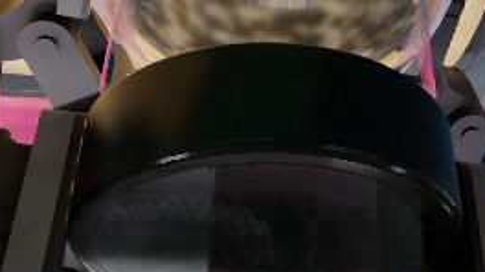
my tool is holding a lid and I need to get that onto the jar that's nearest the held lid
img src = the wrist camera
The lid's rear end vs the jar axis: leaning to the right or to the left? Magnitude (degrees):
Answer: right, 1 degree
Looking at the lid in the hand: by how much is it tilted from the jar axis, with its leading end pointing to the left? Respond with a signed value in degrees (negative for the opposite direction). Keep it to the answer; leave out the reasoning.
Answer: 1
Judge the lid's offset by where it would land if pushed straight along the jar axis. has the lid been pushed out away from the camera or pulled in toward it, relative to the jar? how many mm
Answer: pushed out away from the camera, 3.3 mm
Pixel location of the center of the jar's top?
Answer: [272, 60]
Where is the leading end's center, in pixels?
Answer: [270, 153]
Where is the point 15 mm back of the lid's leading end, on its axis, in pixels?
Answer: [269, 230]
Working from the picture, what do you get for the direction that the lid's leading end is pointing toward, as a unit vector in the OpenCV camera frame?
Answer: [-0.05, -0.78, 0.63]
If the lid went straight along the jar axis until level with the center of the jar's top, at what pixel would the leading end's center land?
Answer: [273, 70]
